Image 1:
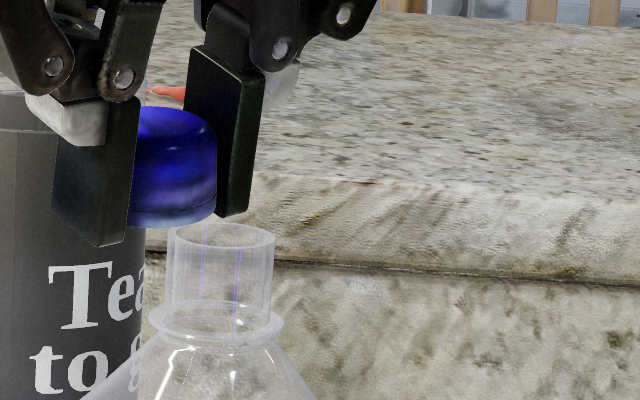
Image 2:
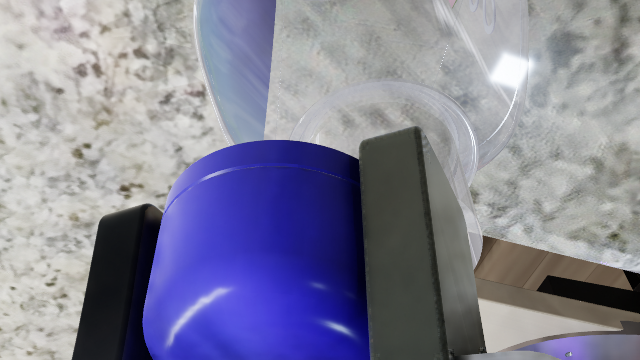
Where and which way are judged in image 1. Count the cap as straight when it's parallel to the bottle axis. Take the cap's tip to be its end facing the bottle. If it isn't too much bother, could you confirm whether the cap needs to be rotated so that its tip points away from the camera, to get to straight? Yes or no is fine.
No

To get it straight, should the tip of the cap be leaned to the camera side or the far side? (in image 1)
Lean it 9° to the camera side.

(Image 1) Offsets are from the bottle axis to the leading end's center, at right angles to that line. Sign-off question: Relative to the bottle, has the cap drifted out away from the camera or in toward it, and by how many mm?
Out away from the camera, 6.2 mm

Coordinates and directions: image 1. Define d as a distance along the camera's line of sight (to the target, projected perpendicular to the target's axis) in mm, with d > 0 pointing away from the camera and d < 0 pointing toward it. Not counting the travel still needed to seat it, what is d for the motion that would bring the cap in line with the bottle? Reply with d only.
-6.2

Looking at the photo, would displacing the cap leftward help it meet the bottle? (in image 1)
No
